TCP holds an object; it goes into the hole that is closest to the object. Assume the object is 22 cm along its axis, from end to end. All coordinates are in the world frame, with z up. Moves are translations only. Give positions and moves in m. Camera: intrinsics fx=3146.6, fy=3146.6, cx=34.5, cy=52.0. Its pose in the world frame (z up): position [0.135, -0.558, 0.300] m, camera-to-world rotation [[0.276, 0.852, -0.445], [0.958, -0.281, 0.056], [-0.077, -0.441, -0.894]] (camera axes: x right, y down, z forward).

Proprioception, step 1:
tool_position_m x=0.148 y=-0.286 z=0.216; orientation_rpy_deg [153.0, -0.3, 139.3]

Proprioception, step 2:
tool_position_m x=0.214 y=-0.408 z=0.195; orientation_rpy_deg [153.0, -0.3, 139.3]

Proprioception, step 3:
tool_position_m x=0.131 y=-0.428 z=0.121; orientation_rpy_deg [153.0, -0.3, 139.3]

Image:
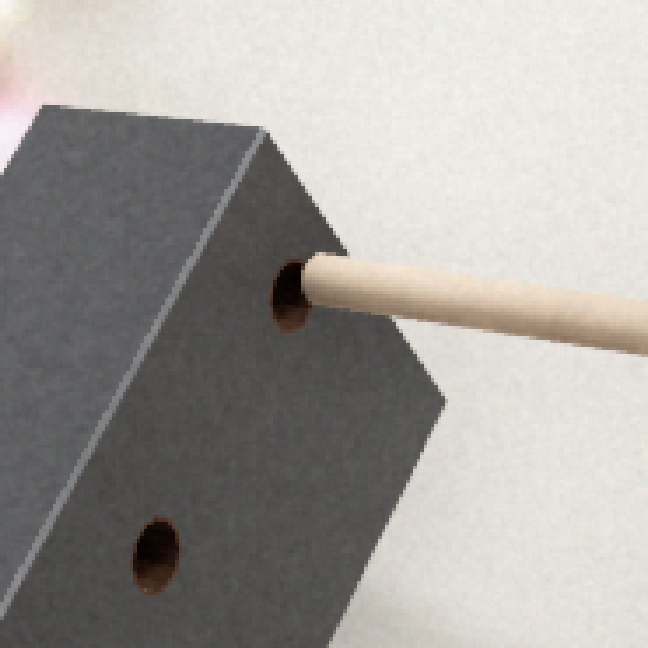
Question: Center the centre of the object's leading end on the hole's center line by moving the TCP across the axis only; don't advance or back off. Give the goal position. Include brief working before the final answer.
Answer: Now at x=0.131 y=-0.428 z=0.121
Move by x=0.001 y=0.000 z=-0.002
x: 0.131 + 0.001 = 0.132
y: -0.428 + 0.000 = -0.428
z: 0.121 - 0.002 = 0.119
Final answer: x=0.132 y=-0.428 z=0.119
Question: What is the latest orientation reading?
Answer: [153.0, -0.3, 139.3]
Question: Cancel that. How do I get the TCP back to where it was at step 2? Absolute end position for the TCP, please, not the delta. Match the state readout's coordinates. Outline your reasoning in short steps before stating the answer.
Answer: Now at x=0.131 y=-0.428 z=0.121
Move by x=0.083 y=0.020 z=0.074
x: 0.131 + 0.083 = 0.214
y: -0.428 + 0.020 = -0.408
z: 0.121 + 0.074 = 0.195
Final answer: x=0.214 y=-0.408 z=0.195
